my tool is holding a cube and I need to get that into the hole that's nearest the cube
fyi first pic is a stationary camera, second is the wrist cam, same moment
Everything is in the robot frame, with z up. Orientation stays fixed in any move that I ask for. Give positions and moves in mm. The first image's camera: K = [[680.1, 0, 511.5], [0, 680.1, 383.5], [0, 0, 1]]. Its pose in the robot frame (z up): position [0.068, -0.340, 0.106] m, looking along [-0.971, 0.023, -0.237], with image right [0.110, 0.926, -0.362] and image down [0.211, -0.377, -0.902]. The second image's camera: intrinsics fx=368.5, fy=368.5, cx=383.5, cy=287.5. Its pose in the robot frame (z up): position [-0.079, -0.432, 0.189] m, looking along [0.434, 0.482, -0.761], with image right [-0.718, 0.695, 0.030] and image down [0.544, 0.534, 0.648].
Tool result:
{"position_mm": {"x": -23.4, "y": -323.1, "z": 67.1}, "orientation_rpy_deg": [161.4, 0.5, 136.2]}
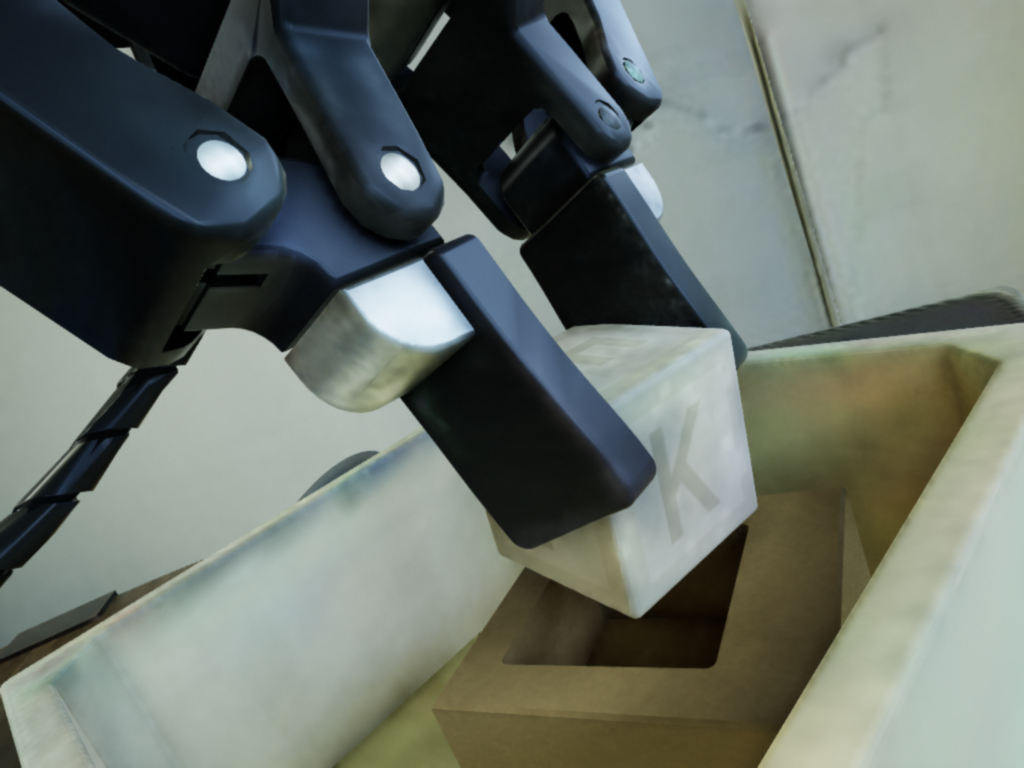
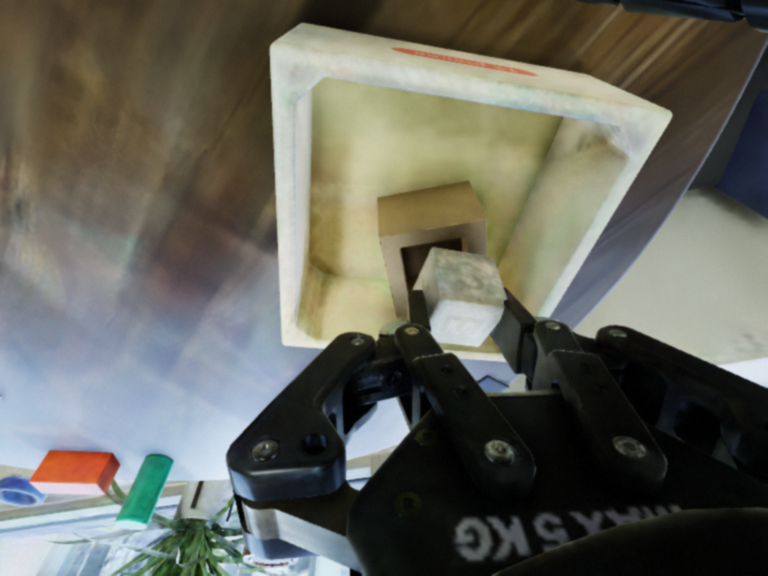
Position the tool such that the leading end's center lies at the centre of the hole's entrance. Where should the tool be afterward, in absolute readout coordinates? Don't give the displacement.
{"x": -17.8, "y": -326.0, "z": 61.0}
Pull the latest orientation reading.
[161.4, 0.5, 136.2]
